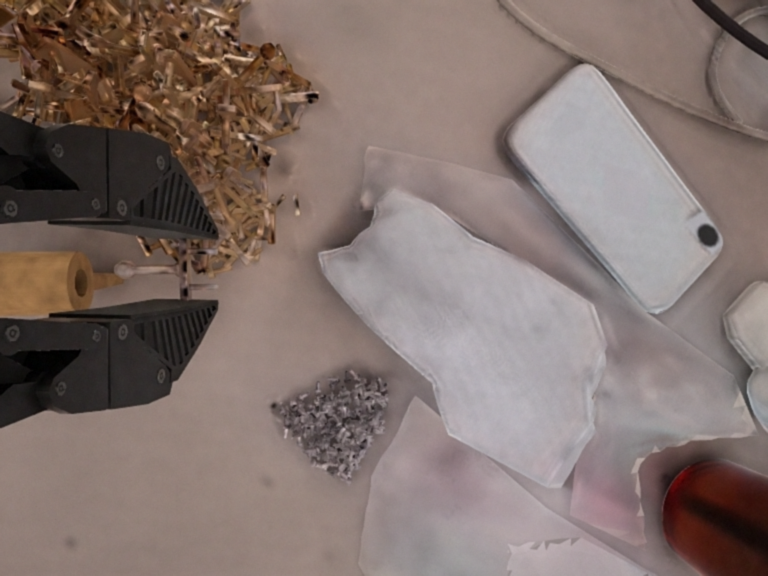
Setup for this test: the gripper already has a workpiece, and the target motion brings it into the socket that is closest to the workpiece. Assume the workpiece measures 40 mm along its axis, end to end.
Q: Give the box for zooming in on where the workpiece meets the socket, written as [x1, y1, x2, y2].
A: [60, 150, 220, 310]
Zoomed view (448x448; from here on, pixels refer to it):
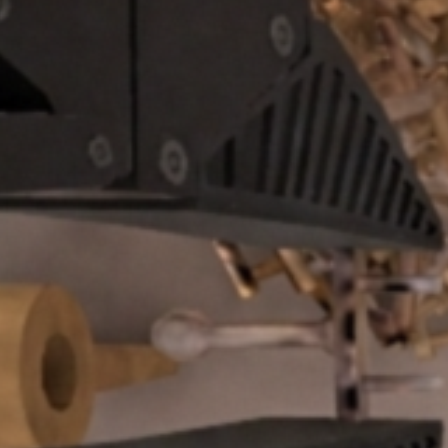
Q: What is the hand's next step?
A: Shift the workpiece 5.1 mm toward the bottom of the picture and 2.1 mm nearer to the camera. Then guide it straight in.
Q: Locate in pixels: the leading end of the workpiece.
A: x=156, y=335
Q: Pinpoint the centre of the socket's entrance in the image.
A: x=59, y=372
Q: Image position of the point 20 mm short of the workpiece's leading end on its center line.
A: x=301, y=334
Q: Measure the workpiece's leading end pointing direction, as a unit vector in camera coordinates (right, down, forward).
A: [-0.99, 0.02, -0.17]
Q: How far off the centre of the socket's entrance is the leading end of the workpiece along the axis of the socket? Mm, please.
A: 12.2 mm
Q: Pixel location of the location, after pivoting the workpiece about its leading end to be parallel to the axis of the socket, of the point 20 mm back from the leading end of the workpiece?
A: x=302, y=334
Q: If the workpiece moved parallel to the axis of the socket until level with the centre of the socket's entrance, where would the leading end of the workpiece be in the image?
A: x=64, y=336
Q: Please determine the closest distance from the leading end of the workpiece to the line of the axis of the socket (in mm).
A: 5.5 mm
